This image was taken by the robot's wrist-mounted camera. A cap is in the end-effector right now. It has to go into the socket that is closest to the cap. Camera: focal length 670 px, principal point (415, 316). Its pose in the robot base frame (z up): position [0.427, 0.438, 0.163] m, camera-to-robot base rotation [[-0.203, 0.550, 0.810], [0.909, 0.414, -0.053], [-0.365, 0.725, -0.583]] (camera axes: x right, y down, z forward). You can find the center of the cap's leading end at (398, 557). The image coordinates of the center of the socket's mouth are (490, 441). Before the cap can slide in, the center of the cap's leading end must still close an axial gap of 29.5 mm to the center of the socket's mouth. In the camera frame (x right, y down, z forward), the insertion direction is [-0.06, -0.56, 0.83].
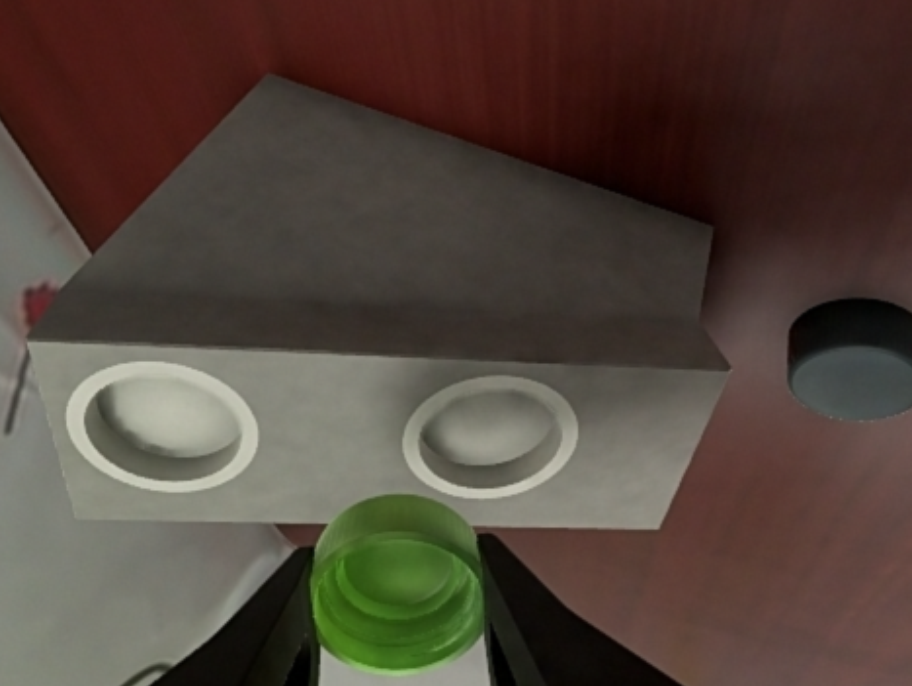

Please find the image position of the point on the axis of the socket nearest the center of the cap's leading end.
(514, 553)

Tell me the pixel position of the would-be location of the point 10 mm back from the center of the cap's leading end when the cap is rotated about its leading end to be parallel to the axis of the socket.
(400, 606)

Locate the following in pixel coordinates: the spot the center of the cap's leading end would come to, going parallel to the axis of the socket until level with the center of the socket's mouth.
(393, 443)

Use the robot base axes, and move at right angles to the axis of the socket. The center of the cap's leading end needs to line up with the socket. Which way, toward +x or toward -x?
-x

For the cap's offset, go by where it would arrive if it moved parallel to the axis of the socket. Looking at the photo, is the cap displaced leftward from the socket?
Yes

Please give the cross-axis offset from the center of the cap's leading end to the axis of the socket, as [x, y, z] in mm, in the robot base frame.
[-3.3, 19.5, -8.8]

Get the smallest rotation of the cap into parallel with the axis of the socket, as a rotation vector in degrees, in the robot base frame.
[-3, 13, -6]

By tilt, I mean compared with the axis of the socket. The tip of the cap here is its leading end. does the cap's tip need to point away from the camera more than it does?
no

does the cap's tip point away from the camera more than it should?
yes

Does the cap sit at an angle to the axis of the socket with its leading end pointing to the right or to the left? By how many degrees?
left, 1 deg

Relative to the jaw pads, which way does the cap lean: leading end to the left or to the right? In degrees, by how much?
0 deg

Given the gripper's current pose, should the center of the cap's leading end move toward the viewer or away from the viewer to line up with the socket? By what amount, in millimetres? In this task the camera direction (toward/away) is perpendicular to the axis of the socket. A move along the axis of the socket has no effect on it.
away, 3.1 mm

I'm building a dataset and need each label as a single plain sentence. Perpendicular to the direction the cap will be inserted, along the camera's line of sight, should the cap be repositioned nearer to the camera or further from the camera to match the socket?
It should be repositioned further from the camera.
